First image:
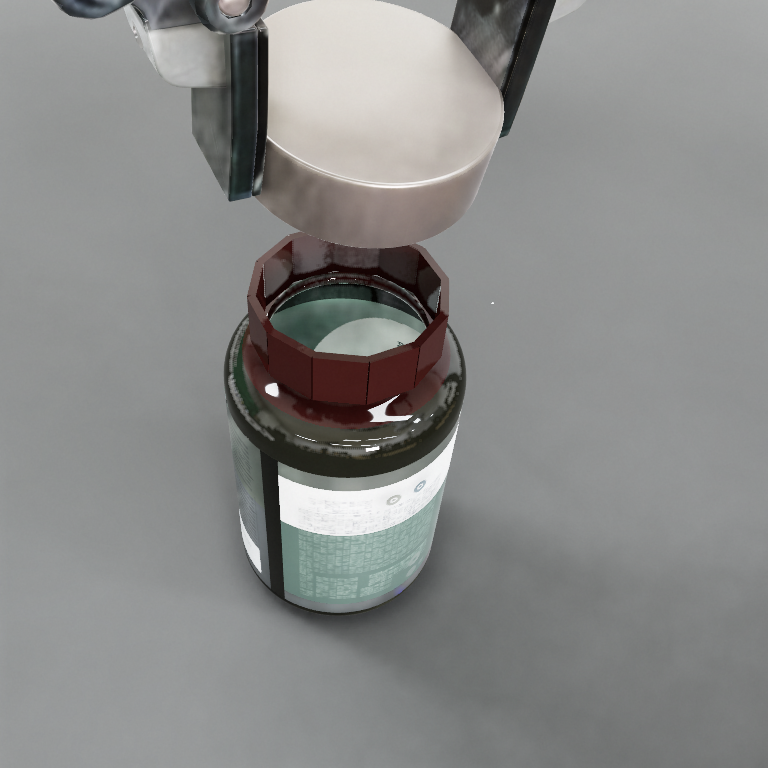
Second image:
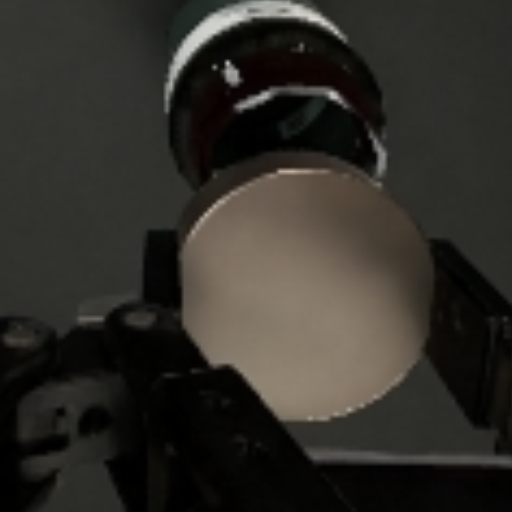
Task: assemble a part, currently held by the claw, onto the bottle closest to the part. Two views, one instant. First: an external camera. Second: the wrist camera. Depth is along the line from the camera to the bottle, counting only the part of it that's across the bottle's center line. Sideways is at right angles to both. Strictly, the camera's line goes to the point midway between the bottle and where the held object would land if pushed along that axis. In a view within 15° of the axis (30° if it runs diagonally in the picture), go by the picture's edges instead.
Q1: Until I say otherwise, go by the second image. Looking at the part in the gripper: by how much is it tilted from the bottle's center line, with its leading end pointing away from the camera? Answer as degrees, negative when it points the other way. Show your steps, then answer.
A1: If it were straight, the part would be seen about 35° from end-on
It's seen about 24° from end-on
Its rear end leans 35 - 24 = 11° towards the camera, so its leading end points away from the camera
So: 11
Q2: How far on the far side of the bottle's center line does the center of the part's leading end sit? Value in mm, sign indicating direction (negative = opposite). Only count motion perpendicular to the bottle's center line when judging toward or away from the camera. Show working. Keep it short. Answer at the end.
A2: The second image: leading end at (287, 266), bottle at (292, 171)
The first image: leading end at (359, 151), bottle at (350, 287)
Let g be the gap along the axis, d the offset away from the second image's camera, and s the offset to the right in the second image
s ≈ -8.7 mm
In the second image it looks 19.5 mm out along the axis: 0.47 g + 0.88 d + 0.04 s = 19.5
In the first image it looks 29.5 mm out along the axis: 0.74 g + 0.43 d - 0.52 s = 29.5
Solving: g = 29.9 mm, d = 6.6 mm
So: 6.6
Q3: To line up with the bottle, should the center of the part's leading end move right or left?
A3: right
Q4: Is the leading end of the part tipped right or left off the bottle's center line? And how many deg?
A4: 4° left
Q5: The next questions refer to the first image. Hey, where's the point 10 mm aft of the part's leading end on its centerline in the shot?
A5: (366, 115)
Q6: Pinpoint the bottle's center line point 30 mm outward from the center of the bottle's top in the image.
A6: (355, 181)
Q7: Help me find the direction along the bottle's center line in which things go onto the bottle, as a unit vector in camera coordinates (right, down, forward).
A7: [-0.07, 0.65, 0.76]
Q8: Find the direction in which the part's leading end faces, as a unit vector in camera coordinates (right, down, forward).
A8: [-0.17, 0.50, 0.85]
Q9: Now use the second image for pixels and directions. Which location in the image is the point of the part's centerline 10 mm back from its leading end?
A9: (296, 284)
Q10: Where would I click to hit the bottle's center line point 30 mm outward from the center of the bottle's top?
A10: (316, 231)
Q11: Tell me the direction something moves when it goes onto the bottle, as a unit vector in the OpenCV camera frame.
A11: [0.02, -0.37, 0.93]
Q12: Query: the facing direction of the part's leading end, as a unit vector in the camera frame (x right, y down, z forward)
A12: [0.02, -0.18, 0.98]
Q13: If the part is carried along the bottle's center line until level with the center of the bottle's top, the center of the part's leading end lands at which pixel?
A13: (268, 202)
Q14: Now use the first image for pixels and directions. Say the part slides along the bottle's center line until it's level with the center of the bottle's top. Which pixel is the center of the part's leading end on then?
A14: (353, 257)
